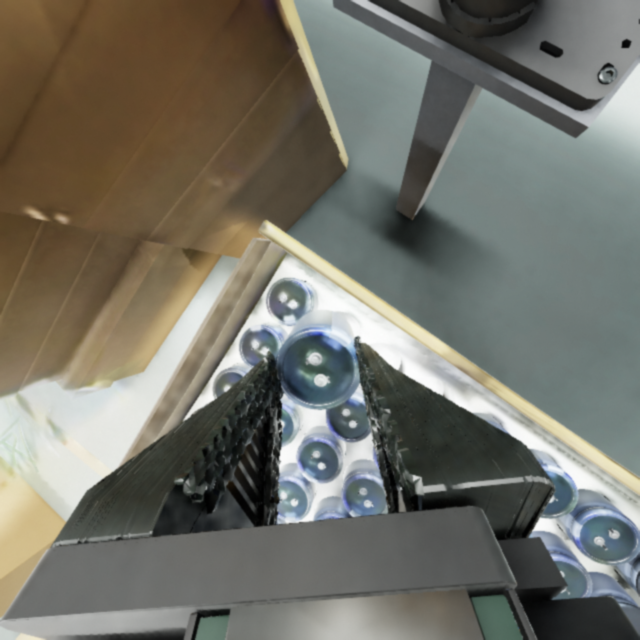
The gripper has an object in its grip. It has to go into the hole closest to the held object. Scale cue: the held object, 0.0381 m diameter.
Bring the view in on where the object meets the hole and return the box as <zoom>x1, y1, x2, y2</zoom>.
<zoom>250, 290, 370, 410</zoom>
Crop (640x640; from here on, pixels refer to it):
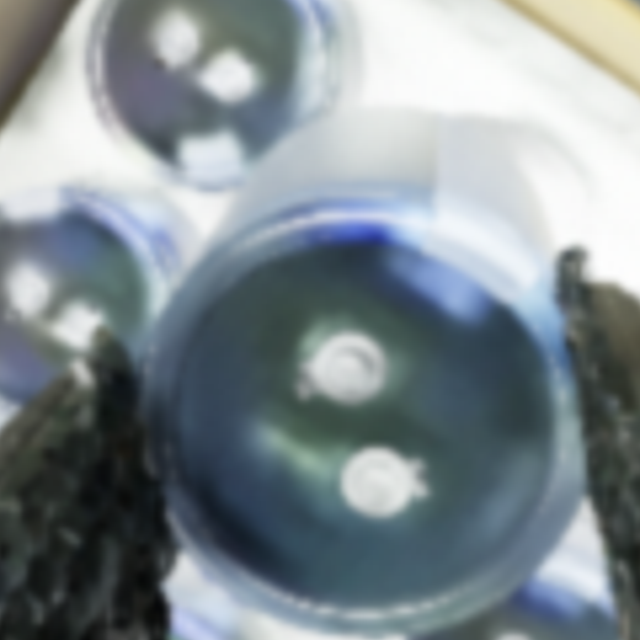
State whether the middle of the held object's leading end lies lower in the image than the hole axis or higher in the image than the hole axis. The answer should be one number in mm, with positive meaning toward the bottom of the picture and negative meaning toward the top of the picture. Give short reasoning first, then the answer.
Leading end at (389, 266), hole at (468, 238)
Gap along the axis ≈ 61.7 mm
Pushed straight in, it lands at (458, 217)
Its miss has a component of 20.8 px toward the top of the picture
Scale that way ≈ 6.36 px/mm
Offset = 20.8 / 6.36 = 3.3 mm
Answer: -3.3
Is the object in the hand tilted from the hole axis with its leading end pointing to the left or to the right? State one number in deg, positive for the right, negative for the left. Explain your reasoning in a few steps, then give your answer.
Leading end at (389, 266)
50 mm back along its center line: (364, 430)
If it were straight, that would be at (279, 342)
The difference has a component of 82.0 px to the right
At about 12.07 px/mm, that's 82.0 / 12.07 = 6.8 mm
Its back end leans asin(6.8 / 50) = 8° that way, so its leading end points to the left
Answer: -8
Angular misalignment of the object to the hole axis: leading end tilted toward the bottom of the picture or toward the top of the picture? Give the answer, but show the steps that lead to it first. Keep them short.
Leading end at (389, 266)
50 mm back along its center line: (364, 430)
If it were straight, that would be at (279, 342)
The difference has a component of 87.7 px toward the bottom of the picture
At about 12.25 px/mm, that's 87.7 / 12.25 = 7.2 mm
Its back end leans asin(7.2 / 50) = 8° that way, so its leading end points toward the top of the picture
Answer: up
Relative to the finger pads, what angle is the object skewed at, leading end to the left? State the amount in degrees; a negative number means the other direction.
0
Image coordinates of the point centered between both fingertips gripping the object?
(360, 364)
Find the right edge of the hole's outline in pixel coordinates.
(596, 241)
